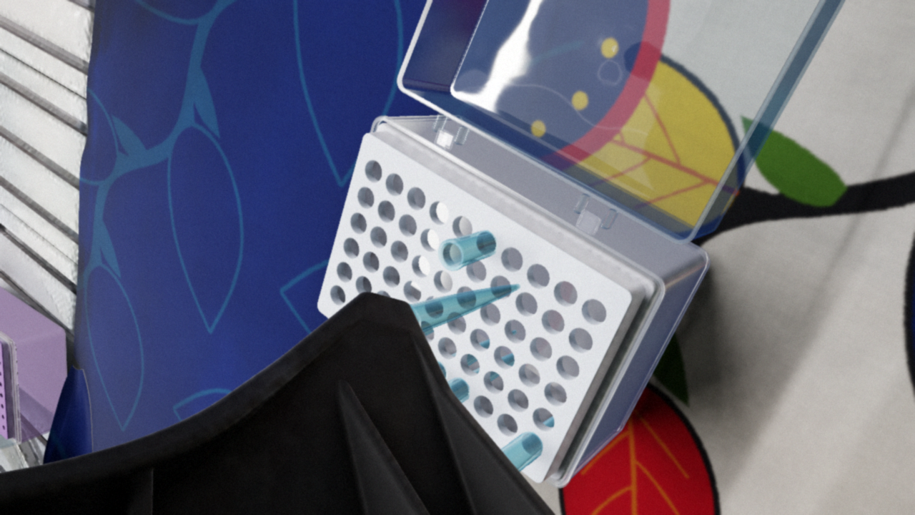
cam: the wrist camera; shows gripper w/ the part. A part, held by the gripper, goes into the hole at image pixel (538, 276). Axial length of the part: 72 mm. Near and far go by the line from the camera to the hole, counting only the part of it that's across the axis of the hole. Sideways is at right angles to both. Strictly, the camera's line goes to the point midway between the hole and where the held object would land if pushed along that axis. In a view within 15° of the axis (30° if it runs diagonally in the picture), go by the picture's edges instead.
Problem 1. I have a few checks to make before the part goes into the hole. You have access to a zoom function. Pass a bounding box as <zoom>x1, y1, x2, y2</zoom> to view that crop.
<zoom>430, 190, 590, 350</zoom>
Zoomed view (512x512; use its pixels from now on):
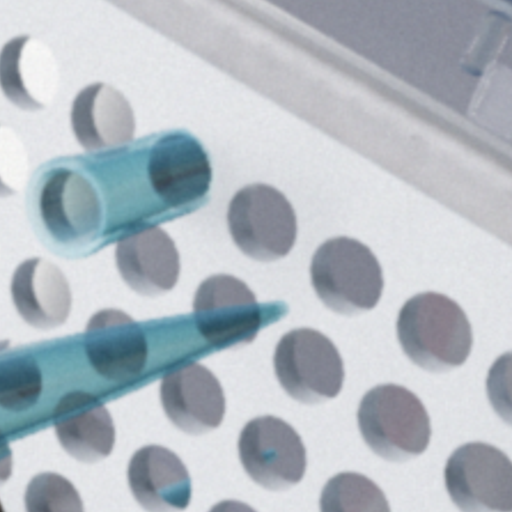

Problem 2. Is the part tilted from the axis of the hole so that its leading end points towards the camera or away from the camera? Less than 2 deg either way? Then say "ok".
away

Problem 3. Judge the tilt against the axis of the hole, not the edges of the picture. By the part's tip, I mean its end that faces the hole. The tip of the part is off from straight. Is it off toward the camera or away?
away

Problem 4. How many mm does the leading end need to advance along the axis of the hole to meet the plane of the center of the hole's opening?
20 mm

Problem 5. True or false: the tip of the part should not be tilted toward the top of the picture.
False

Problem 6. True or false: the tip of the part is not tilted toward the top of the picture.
True

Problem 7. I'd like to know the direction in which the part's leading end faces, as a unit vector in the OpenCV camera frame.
[0.56, -0.12, 0.82]

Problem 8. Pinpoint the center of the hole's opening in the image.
[346, 277]

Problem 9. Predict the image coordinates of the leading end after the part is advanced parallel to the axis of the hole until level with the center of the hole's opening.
[394, 262]

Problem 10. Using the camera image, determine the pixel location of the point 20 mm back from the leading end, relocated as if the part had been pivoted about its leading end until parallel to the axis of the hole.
[153, 361]

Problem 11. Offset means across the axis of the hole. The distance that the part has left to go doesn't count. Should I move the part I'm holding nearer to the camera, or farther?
I should move it farther.

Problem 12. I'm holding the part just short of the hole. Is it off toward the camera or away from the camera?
It's off toward the camera.

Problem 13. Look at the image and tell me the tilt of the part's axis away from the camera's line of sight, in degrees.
31
